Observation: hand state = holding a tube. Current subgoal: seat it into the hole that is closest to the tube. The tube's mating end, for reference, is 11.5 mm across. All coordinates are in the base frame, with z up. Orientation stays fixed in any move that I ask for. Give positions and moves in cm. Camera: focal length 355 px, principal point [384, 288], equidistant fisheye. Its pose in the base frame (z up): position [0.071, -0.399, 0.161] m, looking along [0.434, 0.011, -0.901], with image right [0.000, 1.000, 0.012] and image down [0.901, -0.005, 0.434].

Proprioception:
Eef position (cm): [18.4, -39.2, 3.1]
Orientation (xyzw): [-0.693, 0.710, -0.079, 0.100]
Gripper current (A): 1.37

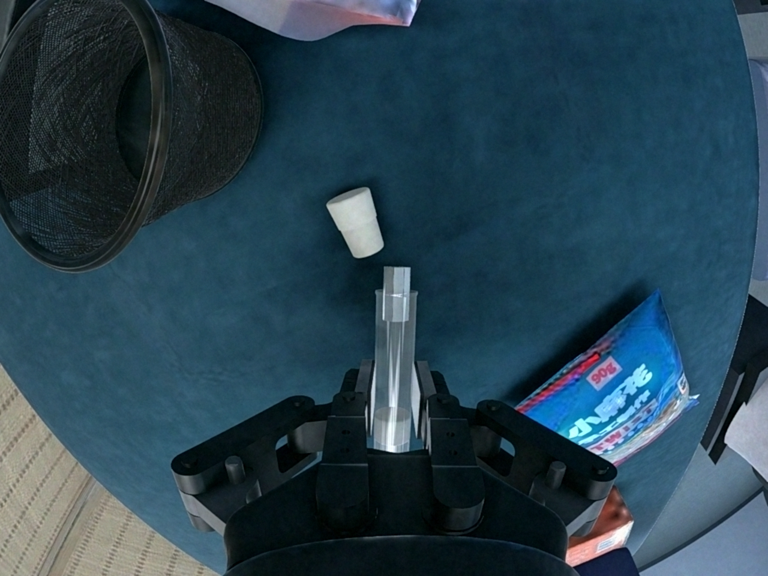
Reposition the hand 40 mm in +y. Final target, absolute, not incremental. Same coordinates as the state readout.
[18.4, -35.2, 3.1]
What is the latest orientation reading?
[-0.693, 0.710, -0.079, 0.100]
